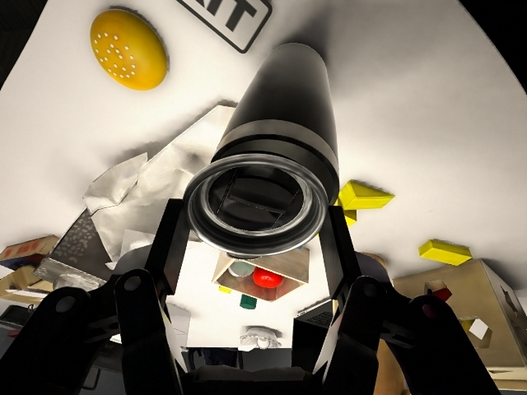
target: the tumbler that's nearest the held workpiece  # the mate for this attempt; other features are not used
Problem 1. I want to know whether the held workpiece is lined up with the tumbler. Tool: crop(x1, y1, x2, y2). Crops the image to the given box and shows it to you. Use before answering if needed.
crop(150, 30, 450, 330)
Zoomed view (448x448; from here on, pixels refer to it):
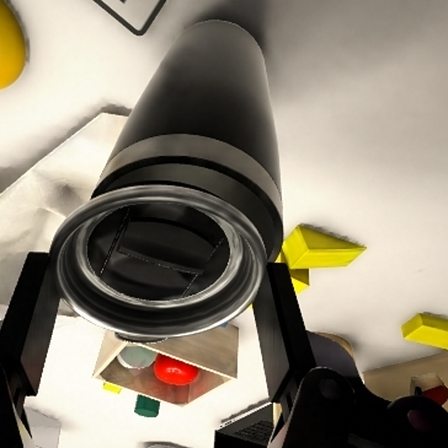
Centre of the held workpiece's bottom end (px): [158, 254]
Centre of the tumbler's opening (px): [182, 238]
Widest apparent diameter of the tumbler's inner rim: 181 px
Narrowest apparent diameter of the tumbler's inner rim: 125 px
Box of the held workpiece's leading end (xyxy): [65, 177, 250, 309]
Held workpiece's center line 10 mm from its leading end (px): [158, 276]
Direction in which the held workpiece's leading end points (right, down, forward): [0.00, -0.71, 0.71]
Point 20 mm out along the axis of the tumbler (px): [173, 282]
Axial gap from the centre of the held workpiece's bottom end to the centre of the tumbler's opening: 0.9 cm
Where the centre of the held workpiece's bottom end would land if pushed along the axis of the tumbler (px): [163, 235]
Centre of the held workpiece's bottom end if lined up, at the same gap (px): [178, 257]
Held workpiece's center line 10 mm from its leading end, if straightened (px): [153, 277]
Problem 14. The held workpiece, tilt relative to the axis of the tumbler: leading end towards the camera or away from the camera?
Away
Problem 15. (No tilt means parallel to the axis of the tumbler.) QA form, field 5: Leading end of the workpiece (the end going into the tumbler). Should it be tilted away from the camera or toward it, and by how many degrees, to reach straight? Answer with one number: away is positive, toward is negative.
-5°
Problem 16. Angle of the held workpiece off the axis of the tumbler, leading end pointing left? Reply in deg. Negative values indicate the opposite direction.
9
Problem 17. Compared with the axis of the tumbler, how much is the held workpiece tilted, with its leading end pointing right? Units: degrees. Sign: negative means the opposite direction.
-9
